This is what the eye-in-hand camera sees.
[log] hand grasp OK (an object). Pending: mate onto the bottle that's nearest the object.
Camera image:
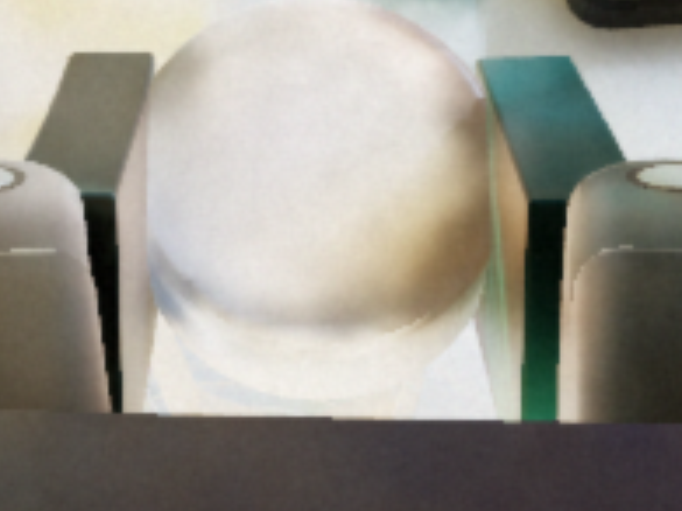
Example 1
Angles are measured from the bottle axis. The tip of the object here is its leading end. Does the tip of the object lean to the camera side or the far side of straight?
It leans to the far side, by 5°.
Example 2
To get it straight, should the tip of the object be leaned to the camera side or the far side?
Lean it 5° to the camera side.
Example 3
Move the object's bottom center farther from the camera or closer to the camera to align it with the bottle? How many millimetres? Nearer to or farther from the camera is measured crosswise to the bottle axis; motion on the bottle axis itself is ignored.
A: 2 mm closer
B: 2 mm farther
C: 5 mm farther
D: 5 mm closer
D
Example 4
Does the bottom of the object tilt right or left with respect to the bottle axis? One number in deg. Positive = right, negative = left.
2
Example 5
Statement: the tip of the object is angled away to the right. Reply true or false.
true
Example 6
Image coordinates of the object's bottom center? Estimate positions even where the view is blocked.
(315, 231)
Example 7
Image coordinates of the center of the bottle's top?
(288, 303)
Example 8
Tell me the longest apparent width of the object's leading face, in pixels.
359
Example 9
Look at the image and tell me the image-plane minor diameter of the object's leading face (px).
333
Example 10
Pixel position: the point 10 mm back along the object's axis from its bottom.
(316, 184)
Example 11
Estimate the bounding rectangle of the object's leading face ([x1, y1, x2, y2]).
[136, 68, 495, 404]
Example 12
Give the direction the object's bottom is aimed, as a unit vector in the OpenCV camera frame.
[0.04, 0.36, 0.93]
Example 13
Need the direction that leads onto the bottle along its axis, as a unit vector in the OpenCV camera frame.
[-0.01, 0.42, 0.91]
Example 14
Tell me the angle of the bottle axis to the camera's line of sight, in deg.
22
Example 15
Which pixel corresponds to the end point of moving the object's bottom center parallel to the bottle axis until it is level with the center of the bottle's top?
(312, 247)
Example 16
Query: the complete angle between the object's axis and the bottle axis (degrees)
5
